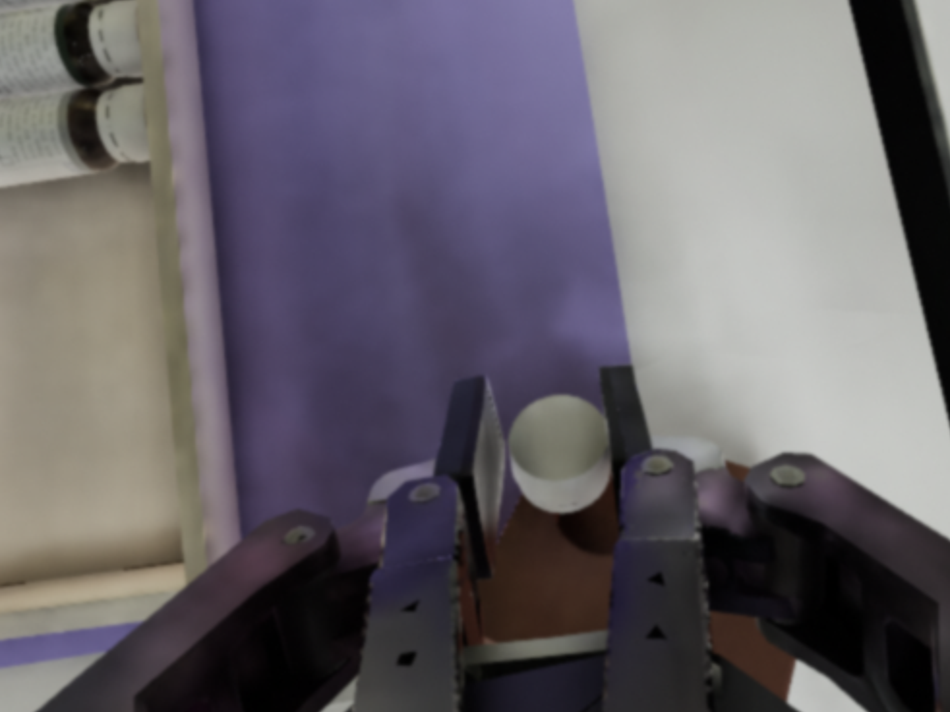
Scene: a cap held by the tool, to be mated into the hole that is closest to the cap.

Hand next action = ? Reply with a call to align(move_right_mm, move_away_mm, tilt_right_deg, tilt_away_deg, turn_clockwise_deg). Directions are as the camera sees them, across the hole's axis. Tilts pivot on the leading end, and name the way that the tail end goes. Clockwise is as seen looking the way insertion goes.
align(8.2, -4.3, 0, 1, 0)
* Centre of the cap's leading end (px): (563, 470)
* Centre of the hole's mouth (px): (605, 506)
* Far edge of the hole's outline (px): (599, 461)
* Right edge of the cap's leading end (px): (610, 463)
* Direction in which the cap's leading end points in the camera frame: [0.08, 0.73, 0.68]
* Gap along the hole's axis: 10 mm
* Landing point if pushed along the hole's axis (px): (567, 493)
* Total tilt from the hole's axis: 1°
